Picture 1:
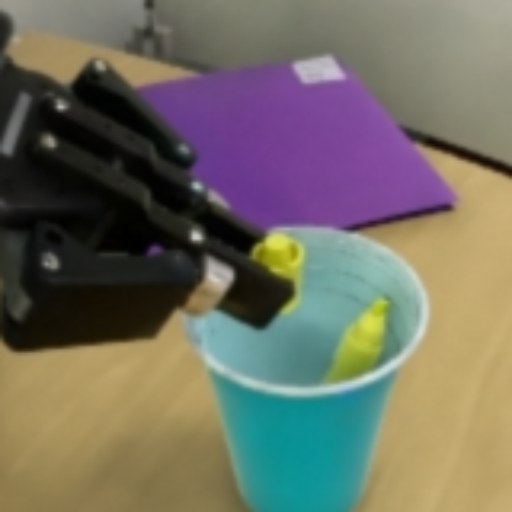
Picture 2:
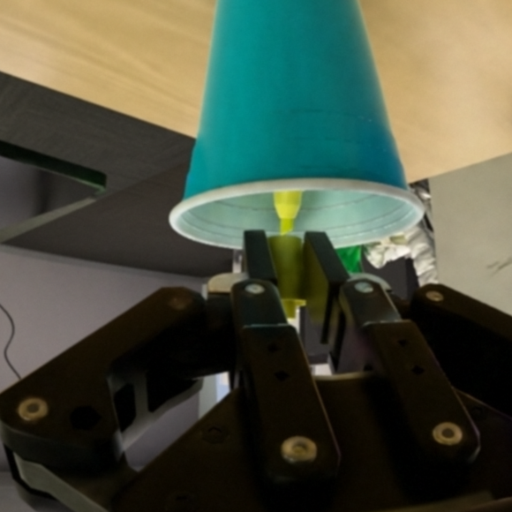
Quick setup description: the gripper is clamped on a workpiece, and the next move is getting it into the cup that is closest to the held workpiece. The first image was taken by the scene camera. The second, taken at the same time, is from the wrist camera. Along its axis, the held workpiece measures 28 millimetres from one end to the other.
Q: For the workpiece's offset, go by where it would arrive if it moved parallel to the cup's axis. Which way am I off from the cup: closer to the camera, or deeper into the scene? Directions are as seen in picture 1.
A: Closer to the camera.

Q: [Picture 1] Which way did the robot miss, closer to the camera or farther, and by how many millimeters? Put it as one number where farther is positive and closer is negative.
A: -9 mm

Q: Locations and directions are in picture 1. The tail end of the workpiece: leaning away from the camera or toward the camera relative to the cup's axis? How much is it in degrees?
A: 0°

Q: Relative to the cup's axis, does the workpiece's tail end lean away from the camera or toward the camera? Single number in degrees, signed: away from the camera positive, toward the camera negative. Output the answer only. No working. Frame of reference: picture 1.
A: 0

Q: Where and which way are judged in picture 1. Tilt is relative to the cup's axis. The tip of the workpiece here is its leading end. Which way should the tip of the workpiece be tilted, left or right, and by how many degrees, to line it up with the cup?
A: Left, 3 degrees
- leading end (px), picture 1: [280, 300]
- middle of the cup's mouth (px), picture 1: [304, 298]
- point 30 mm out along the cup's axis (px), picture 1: [307, 237]
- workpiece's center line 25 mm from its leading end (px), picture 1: [276, 247]
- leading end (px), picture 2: [281, 240]
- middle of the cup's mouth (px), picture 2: [297, 227]
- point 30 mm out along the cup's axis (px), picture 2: [298, 307]
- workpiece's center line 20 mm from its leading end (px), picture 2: [282, 297]
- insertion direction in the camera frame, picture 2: [0.02, -0.93, 0.38]
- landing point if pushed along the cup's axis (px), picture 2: [281, 220]
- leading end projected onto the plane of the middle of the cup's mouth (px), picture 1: [280, 314]
